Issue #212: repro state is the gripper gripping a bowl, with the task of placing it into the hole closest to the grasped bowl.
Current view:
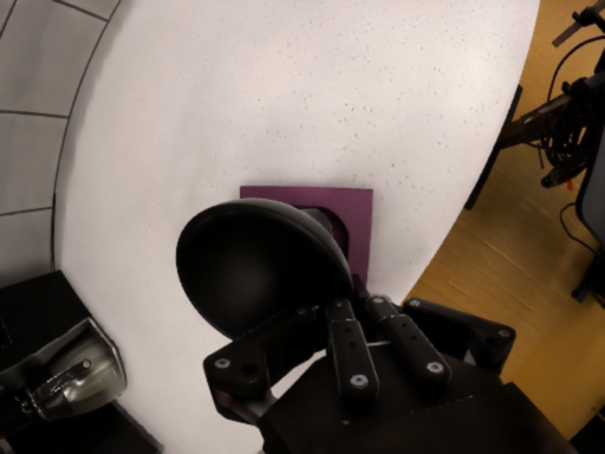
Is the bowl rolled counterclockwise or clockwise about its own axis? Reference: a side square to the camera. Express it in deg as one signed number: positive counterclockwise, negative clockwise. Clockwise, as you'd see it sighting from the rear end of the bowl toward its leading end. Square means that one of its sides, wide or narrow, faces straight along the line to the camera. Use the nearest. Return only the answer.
27.5
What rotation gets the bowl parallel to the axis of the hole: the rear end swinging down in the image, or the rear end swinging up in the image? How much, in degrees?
17.5° up
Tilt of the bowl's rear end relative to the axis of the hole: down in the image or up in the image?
down
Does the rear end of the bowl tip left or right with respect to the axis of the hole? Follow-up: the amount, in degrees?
1.0° right
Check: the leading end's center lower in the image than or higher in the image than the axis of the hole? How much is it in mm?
8.9 mm higher
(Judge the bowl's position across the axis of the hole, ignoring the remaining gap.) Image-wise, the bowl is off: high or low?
High
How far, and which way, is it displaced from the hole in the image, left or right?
8.3 mm left
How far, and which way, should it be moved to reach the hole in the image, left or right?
8.3 mm right
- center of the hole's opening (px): (298,254)
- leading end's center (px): (284,246)
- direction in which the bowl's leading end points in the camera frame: [0.25, -0.43, 0.87]
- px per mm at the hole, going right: 1.1
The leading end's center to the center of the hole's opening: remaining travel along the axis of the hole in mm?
Can't tell exactly from this far: probably 9 to 32 mm. A closer look would help.
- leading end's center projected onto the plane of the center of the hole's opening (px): (289,243)
